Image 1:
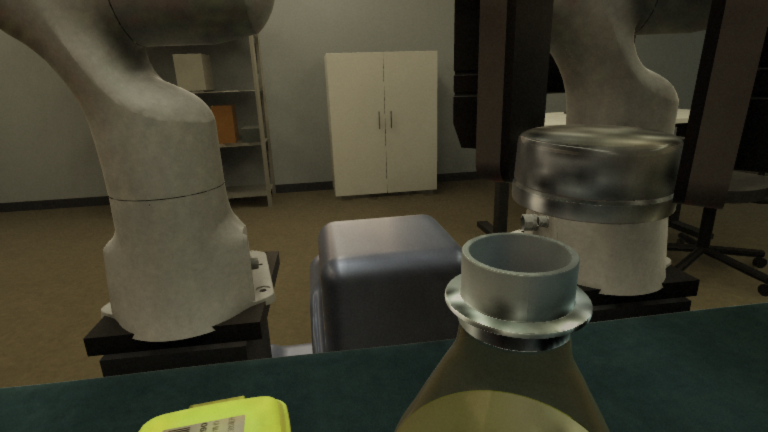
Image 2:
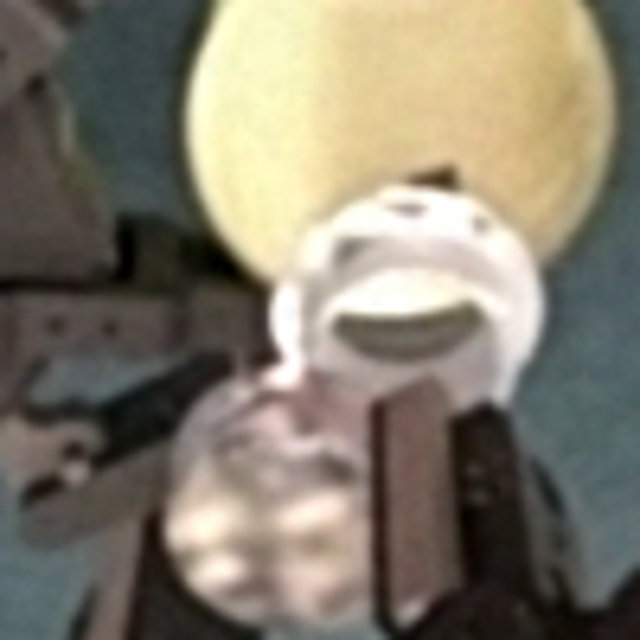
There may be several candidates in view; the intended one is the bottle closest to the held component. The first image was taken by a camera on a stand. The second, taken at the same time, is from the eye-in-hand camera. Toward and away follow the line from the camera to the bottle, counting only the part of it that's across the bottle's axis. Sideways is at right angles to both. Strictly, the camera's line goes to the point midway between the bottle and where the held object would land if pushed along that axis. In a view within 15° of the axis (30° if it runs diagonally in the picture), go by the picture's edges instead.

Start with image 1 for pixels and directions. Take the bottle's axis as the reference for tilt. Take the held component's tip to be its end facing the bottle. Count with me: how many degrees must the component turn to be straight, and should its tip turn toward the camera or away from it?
2 degrees, toward the camera.
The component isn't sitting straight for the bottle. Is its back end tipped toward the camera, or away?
Toward
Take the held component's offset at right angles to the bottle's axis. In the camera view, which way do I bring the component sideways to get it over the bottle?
To the left
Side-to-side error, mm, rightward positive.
12.4 mm
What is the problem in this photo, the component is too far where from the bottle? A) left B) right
B
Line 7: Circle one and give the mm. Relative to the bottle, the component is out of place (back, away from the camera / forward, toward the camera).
Forward, toward the camera, 5.6 mm
